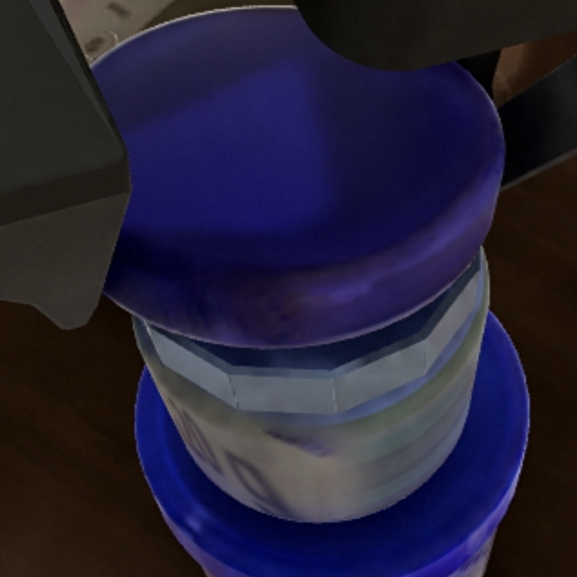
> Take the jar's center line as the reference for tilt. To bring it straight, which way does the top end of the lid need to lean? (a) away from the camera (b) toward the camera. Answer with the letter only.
b
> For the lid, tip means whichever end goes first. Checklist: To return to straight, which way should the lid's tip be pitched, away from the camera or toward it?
The tip should be pitched 10° away from the camera.
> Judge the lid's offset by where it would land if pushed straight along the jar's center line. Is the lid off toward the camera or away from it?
toward
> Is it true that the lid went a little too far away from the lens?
No
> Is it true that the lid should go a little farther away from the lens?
Yes
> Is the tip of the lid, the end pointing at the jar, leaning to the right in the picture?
No
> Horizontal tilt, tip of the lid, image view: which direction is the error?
Left
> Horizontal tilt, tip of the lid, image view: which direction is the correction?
Right
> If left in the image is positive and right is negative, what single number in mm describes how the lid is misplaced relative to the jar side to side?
+3.0 mm
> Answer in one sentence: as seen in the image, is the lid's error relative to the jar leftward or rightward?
Its error is leftward.
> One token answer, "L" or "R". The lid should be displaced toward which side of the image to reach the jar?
R
